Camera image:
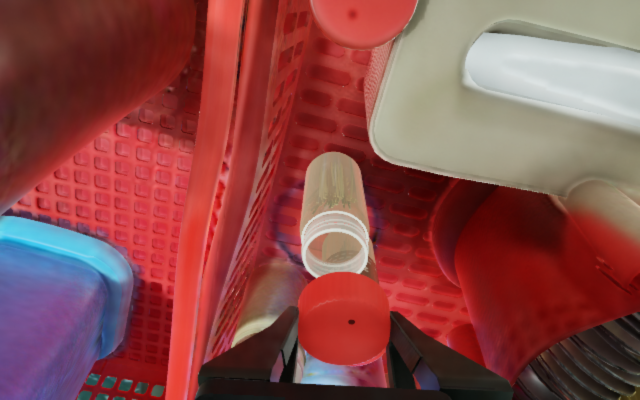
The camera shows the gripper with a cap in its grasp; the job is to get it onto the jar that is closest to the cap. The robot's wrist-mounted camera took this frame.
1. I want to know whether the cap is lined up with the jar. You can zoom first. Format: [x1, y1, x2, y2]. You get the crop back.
[230, 160, 420, 350]
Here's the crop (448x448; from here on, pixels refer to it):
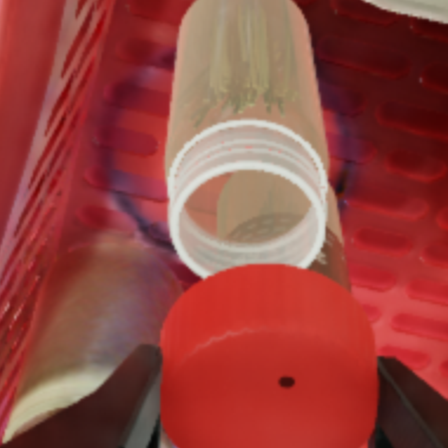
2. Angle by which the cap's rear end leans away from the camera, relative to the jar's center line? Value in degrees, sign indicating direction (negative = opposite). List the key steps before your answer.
If it were straight, the cap would be seen about 43° from end-on
It's seen about 43° from end-on
Its rear end leans 43 - 43 = 0°
Final answer: 0
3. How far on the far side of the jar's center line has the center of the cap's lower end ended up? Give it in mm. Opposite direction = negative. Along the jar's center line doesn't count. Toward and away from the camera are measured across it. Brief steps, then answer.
Leading end at (266, 347), jar at (247, 229)
Gap along the axis ≈ 27.5 mm
Pushed straight on, it lands at (263, 261)
Its miss has a component of 32.1 px farther from the camera
Scale that way ≈ 3.63 px/mm
Offset = 32.1 / 3.63 = 8.8 mm
Final answer: 8.8
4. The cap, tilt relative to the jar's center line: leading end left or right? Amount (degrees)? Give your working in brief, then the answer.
Leading end at (266, 347)
10 mm back along its center line: (267, 384)
If it were straight, that would be at (268, 384)
The difference has a component of 0.8 px left
At about 5.25 px/mm, that's 0.8 / 5.25 = 0.2 mm
Its rear end leans asin(0.2 / 10) = 1° that way, so its leading end points right
Final answer: 1° right
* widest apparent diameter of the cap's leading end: 215 px
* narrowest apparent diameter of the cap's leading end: 161 px
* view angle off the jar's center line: 36°
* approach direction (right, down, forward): [0.02, -0.48, 0.88]
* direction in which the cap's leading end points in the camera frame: [0.03, -0.48, 0.88]
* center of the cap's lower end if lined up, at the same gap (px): (249, 313)
